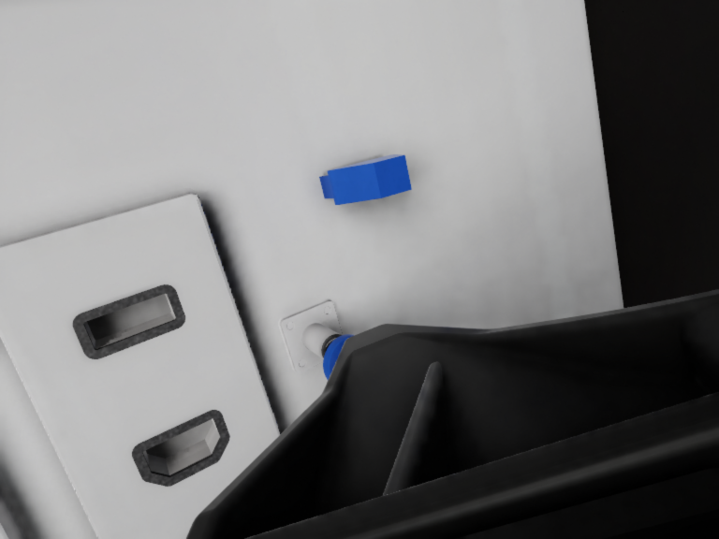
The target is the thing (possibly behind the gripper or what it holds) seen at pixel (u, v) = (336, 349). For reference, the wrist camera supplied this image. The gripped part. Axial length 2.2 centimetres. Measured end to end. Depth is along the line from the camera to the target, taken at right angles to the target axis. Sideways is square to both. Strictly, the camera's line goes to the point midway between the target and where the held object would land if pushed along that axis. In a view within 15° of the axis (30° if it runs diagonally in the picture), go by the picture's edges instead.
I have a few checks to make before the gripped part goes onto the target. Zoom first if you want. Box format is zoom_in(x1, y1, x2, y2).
zoom_in(290, 330, 390, 430)
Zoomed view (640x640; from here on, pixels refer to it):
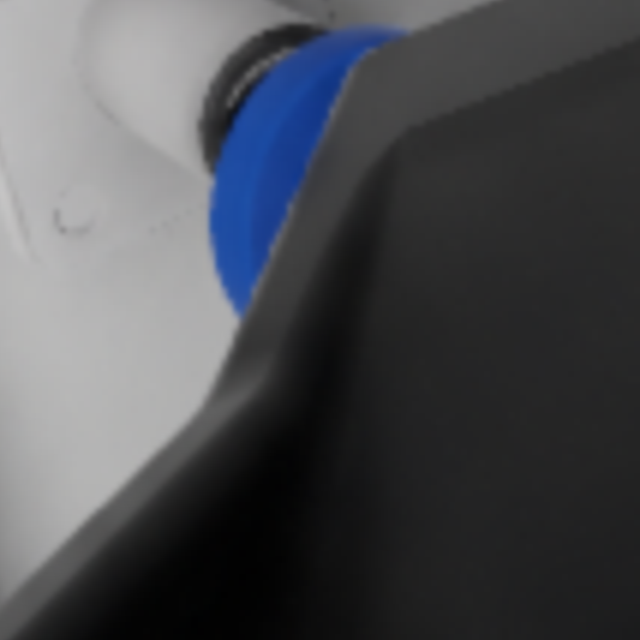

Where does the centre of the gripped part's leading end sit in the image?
(355, 195)

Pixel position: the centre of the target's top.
(294, 123)

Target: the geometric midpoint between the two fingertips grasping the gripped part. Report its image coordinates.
(579, 151)

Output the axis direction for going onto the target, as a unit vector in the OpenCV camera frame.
[-0.46, -0.11, 0.88]

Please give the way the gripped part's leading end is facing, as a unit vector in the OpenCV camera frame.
[-0.55, -0.04, 0.83]

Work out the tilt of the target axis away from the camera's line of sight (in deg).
29 degrees

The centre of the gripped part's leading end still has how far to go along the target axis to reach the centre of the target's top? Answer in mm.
4.2 mm

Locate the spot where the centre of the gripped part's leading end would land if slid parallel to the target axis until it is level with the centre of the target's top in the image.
(312, 168)

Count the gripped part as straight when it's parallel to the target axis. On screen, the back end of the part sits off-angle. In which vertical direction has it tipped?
Up

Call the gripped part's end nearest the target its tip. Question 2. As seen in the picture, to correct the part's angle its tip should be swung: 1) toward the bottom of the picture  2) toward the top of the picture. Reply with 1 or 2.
2

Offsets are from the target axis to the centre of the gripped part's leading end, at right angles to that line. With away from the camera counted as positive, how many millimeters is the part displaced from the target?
1.9 mm

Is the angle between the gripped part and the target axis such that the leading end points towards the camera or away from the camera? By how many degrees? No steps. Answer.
towards, 3 degrees
